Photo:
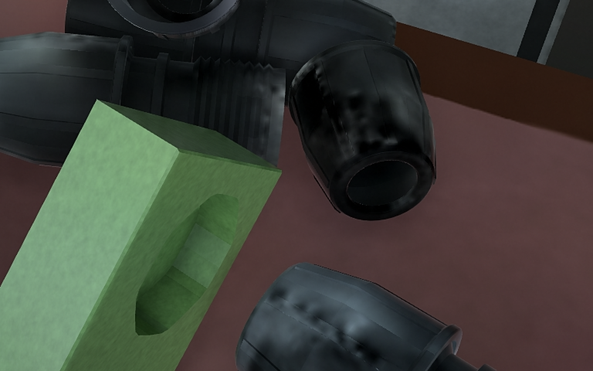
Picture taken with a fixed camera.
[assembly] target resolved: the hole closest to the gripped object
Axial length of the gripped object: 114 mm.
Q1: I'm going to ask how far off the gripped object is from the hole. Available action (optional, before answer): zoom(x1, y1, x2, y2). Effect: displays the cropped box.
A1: zoom(110, 71, 410, 371)
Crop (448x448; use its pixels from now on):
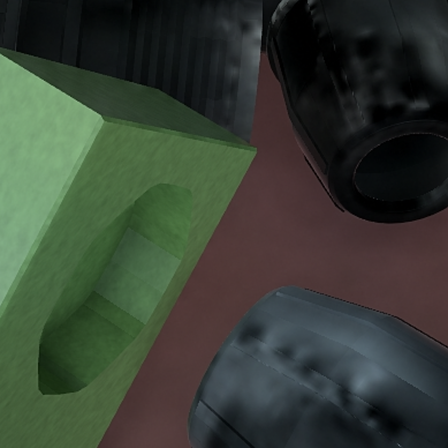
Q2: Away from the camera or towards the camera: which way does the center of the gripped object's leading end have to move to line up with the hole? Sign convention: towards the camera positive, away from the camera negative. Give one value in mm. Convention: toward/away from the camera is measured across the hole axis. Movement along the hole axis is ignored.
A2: 25.6
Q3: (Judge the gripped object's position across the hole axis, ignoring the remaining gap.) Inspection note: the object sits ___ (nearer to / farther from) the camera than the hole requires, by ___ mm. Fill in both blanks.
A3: Farther from, 25.6 mm
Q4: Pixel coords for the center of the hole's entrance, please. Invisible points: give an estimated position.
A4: [117, 290]
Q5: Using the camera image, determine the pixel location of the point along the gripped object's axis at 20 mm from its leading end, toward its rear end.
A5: [331, 422]
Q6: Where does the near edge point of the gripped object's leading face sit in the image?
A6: [216, 348]
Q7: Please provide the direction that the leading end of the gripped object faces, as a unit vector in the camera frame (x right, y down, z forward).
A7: [-0.82, -0.48, 0.32]
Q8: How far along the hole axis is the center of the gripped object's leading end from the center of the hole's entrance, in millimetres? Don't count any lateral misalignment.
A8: 17.7 mm
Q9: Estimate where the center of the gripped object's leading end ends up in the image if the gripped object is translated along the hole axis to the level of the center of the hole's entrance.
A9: [162, 313]
